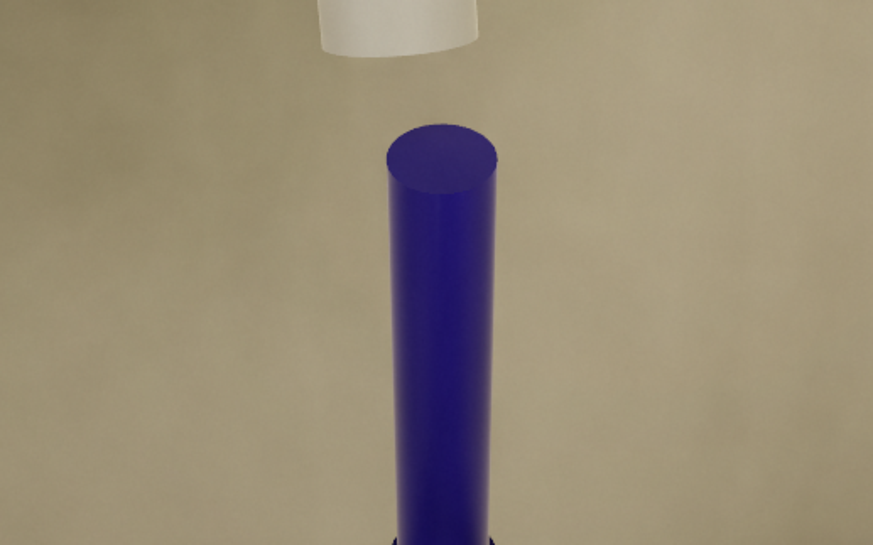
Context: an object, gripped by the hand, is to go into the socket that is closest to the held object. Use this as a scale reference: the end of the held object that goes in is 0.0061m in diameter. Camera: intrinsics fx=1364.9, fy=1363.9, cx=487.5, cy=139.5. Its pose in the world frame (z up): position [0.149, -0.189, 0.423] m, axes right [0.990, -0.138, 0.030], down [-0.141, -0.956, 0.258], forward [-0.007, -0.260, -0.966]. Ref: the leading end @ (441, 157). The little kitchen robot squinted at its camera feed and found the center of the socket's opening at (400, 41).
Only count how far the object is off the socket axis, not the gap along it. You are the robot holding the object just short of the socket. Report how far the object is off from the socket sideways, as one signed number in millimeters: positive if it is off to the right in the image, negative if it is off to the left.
+1.7 mm

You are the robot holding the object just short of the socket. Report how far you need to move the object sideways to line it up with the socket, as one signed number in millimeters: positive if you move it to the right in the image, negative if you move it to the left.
-1.7 mm

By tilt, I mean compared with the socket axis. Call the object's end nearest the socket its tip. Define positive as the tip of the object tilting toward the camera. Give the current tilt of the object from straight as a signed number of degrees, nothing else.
24

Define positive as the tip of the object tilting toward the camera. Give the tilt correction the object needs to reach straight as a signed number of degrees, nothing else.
-24

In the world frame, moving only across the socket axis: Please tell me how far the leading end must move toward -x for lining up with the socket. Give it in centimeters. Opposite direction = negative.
0.17

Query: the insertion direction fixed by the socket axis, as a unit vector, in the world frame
[0.07, 1.00, -0.01]

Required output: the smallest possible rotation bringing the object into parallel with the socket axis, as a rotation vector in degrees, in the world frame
[-24, 2, 4]

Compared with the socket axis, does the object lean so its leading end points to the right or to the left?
right

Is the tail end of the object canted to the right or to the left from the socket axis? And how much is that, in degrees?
3° left

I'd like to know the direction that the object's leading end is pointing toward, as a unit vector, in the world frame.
[0.13, 0.91, 0.40]
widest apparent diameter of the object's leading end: 112 px
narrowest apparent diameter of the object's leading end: 70 px
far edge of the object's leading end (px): (439, 123)
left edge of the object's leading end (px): (385, 160)
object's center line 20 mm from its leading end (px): (442, 404)
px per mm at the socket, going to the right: 19.1
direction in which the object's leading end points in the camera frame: [0.02, -0.78, -0.62]
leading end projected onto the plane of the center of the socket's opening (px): (432, 38)
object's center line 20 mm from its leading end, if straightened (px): (467, 492)
